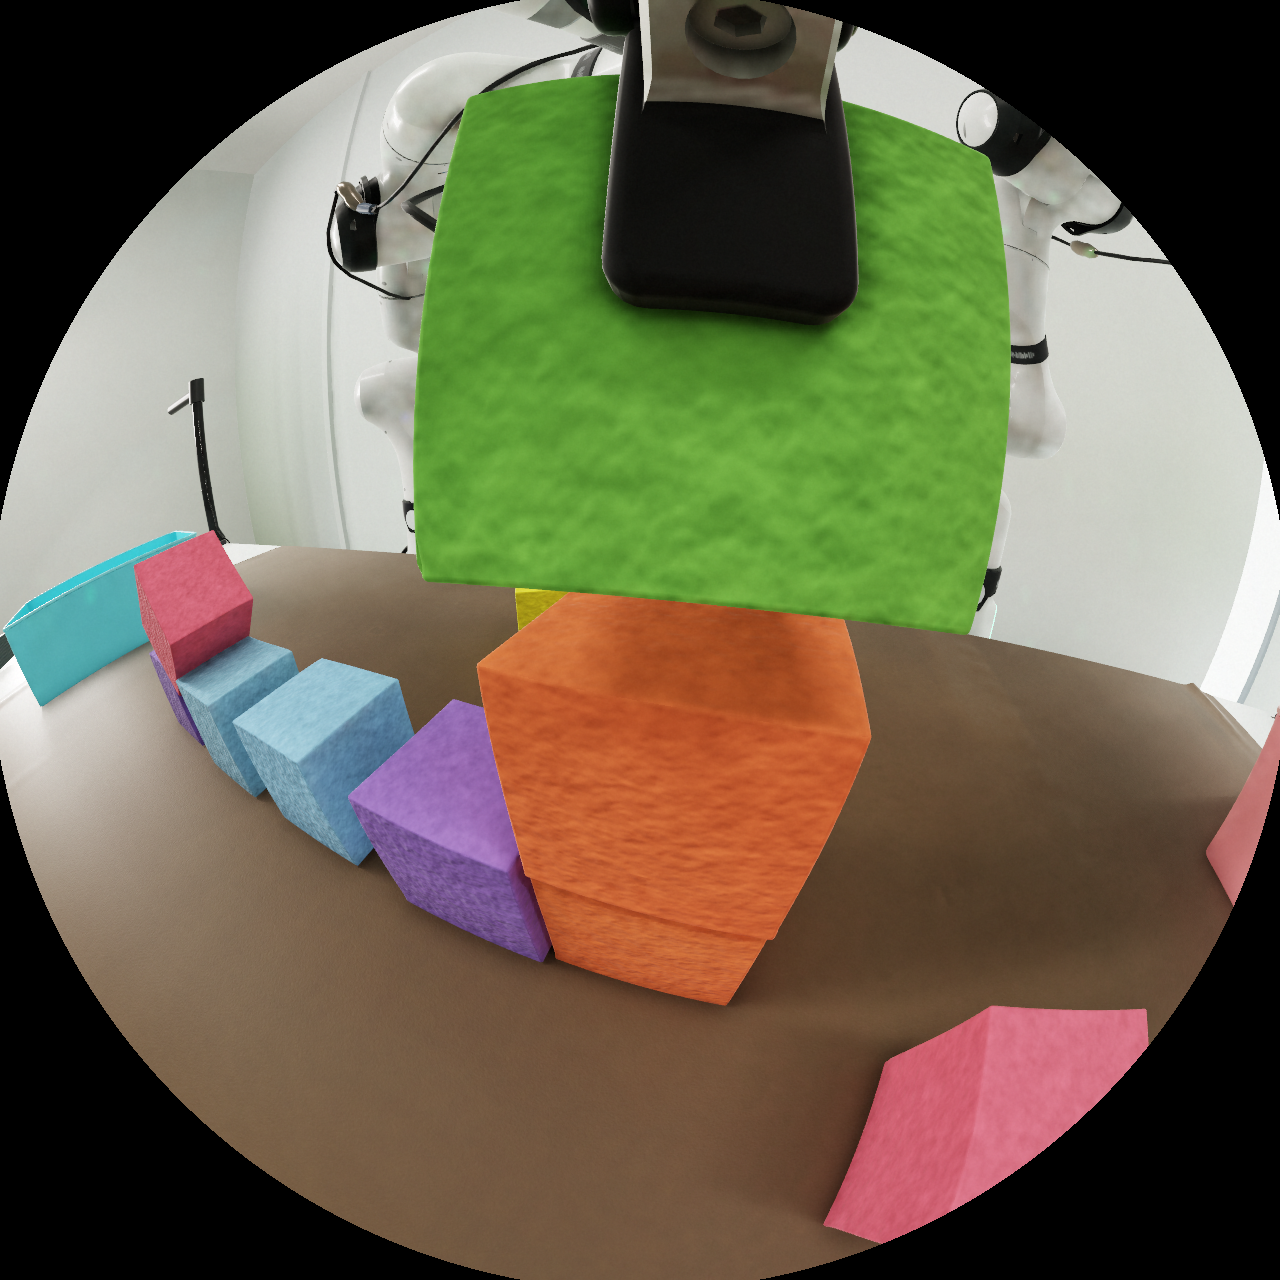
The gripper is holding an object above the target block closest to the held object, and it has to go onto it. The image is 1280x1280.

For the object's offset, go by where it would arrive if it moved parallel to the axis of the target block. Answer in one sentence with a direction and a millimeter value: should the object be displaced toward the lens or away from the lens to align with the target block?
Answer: It should be displaced 11 mm away from the lens.
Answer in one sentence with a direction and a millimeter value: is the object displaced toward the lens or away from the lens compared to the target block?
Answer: It is displaced 11 mm toward the lens.
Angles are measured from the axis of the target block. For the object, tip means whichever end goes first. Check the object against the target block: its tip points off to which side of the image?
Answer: Left
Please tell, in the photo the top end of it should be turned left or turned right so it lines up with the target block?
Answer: left
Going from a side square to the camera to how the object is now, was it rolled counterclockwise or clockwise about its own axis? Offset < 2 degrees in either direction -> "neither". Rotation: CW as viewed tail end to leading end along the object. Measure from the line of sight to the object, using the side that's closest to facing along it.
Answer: counterclockwise
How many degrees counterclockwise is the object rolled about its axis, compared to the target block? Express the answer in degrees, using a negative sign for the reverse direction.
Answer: 12
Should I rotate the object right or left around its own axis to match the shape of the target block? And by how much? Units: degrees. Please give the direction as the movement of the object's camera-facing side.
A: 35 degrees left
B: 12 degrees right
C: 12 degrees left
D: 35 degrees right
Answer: C
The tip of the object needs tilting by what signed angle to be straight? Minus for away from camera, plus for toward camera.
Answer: -4°
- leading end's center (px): (698, 546)
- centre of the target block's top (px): (698, 617)
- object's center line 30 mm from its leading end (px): (714, 361)
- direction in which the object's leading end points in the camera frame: [-0.07, 0.92, 0.40]
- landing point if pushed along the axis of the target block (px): (691, 641)
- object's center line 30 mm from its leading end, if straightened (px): (707, 358)
